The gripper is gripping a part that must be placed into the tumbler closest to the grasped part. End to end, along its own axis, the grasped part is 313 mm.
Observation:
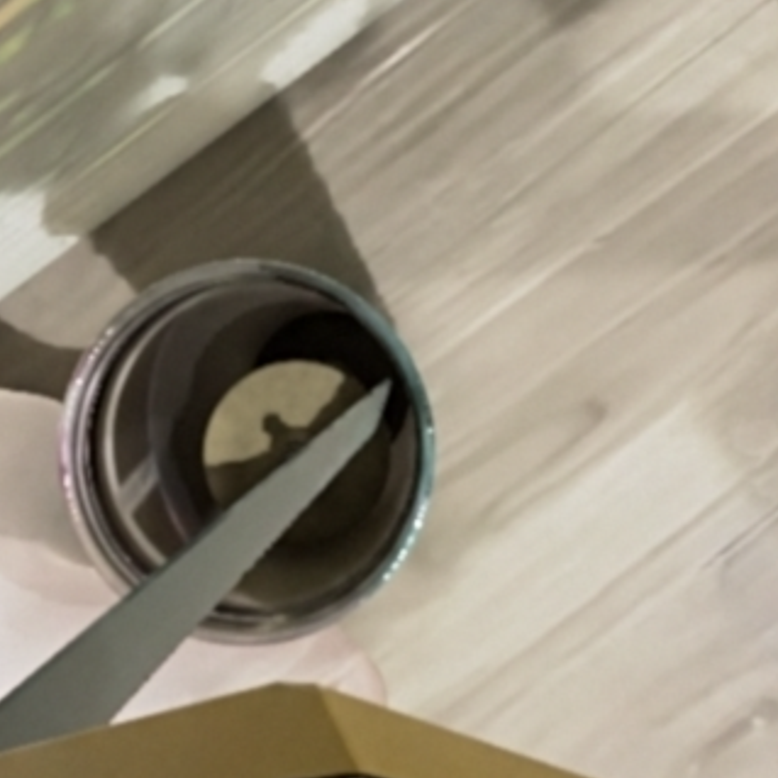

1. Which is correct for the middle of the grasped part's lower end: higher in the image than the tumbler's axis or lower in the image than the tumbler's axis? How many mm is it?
higher, 12.7 mm

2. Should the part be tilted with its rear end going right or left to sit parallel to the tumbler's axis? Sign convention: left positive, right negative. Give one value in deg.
-1
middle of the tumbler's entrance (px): [244, 451]
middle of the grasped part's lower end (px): [383, 400]
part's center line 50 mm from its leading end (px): [357, 424]
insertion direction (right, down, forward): [0.06, 0.08, 0.99]

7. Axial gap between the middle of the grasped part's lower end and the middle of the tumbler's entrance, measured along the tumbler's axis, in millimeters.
Unclear when looking along the axis: roughly 0 to 24 mm. A side view would help.
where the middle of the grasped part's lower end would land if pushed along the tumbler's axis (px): [384, 399]
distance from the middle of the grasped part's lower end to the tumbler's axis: 36.5 mm
